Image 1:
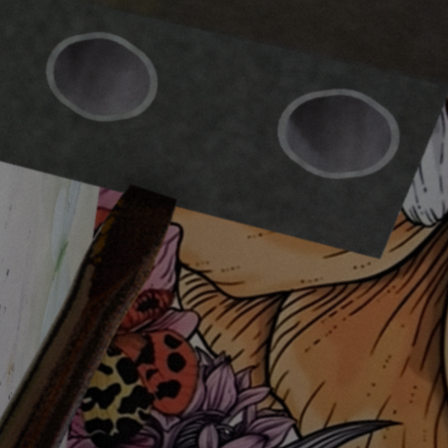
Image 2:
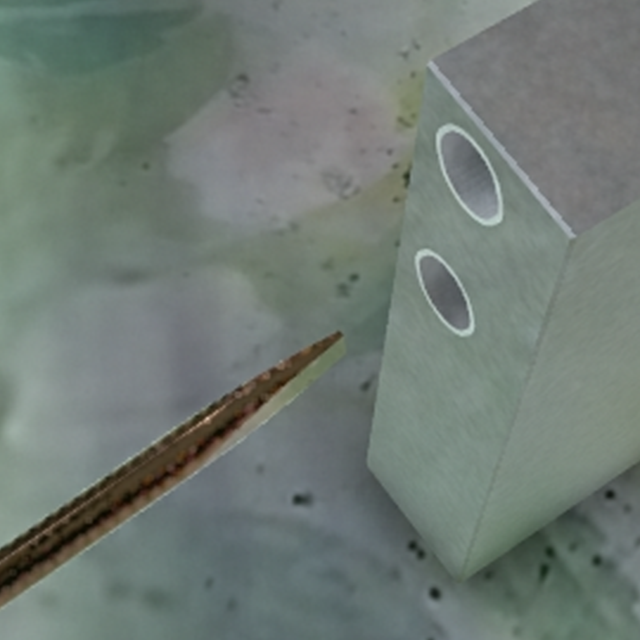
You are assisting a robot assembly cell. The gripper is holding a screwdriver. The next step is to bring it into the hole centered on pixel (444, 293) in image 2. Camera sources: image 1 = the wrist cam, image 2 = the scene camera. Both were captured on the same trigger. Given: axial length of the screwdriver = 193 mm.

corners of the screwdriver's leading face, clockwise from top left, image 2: (338, 328), (344, 336), (347, 354), (341, 347)
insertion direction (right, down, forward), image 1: [0.30, -0.56, 0.77]

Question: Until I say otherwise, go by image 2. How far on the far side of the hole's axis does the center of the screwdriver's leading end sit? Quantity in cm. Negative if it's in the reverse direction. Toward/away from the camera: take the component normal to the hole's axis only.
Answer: -0.91
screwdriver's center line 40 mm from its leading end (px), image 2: (31, 557)
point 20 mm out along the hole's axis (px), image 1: (61, 177)
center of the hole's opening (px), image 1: (101, 77)
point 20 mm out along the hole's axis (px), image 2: (303, 380)
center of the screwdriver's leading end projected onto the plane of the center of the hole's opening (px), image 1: (177, 111)
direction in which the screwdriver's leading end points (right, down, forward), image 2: [0.78, -0.58, 0.22]

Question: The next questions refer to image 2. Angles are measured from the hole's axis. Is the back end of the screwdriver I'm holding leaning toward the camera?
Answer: No.

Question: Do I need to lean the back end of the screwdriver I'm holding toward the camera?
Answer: Yes.
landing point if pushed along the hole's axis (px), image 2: (462, 268)

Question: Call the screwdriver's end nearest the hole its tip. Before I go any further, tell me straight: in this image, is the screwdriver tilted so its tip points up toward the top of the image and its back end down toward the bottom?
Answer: Yes

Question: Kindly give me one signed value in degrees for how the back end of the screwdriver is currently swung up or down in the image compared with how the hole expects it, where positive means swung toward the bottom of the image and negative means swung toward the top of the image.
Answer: +3.1°
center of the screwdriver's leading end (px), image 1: (152, 194)
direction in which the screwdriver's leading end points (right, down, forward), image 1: [0.41, -0.54, 0.73]
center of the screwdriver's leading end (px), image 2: (342, 341)
